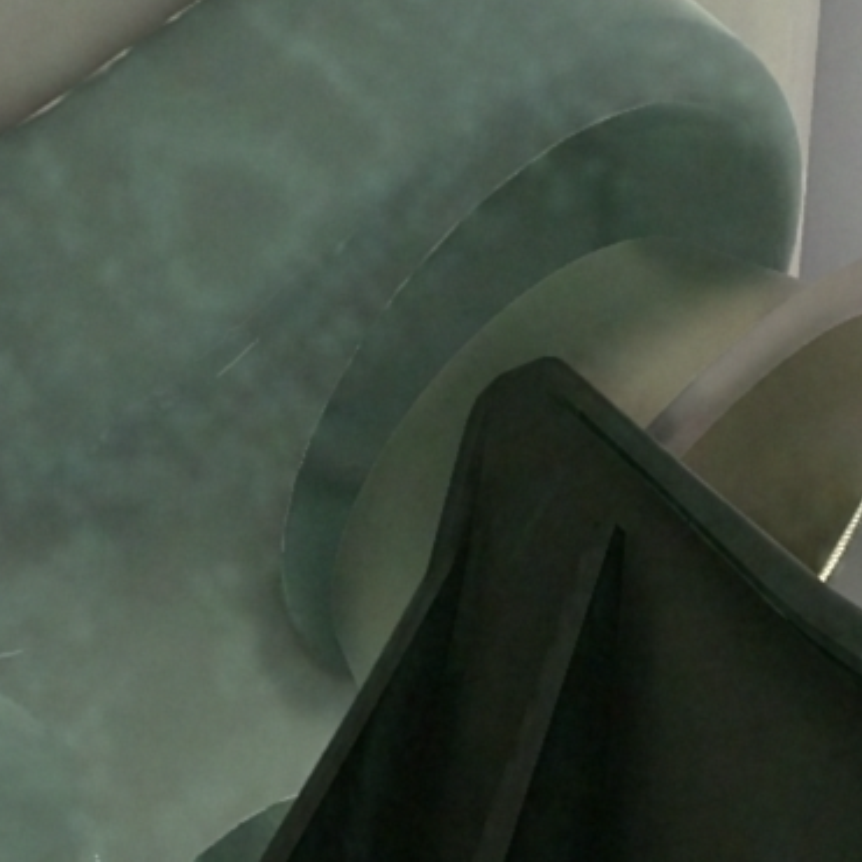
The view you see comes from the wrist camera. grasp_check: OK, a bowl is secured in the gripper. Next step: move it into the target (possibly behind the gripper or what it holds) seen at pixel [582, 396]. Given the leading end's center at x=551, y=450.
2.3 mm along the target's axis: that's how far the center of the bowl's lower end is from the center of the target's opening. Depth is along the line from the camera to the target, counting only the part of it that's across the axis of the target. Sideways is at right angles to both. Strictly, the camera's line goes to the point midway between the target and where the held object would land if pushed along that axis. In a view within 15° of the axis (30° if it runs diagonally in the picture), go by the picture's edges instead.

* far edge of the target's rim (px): x=674, y=479
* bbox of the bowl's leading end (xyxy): [326, 232, 716, 664]

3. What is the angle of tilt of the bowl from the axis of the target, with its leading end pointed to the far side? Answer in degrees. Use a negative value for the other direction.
-1

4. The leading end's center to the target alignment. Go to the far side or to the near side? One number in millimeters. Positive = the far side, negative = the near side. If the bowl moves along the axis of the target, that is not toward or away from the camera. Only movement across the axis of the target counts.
1
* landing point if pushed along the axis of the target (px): x=542, y=443
